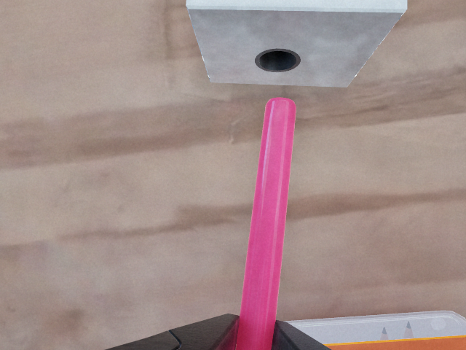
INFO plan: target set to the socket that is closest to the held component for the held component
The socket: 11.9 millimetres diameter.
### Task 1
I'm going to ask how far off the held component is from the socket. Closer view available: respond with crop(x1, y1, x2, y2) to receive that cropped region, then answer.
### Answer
crop(160, 30, 380, 250)
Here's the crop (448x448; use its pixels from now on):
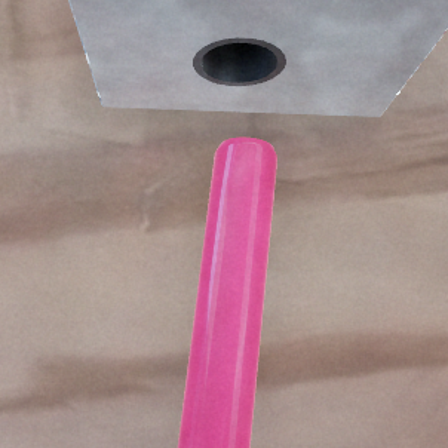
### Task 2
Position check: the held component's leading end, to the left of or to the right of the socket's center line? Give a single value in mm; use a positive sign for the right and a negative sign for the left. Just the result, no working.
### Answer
2
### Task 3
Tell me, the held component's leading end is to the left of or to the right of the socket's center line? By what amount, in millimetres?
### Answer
Right, 2 mm
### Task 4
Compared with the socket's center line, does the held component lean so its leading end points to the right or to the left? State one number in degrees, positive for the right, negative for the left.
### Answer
3.4
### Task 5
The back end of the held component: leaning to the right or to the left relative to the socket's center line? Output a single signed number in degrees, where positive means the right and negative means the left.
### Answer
-3.4
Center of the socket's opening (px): (238, 63)
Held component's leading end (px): (246, 147)
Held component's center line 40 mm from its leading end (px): (217, 410)
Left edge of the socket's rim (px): (200, 64)
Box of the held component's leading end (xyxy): [215, 135, 278, 158]
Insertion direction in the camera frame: [0.07, -0.99, 0.12]
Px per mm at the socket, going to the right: 6.4
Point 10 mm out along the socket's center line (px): (235, 124)
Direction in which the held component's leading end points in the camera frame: [0.12, -0.99, 0.10]
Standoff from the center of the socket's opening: 14 mm
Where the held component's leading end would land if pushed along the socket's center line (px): (250, 61)
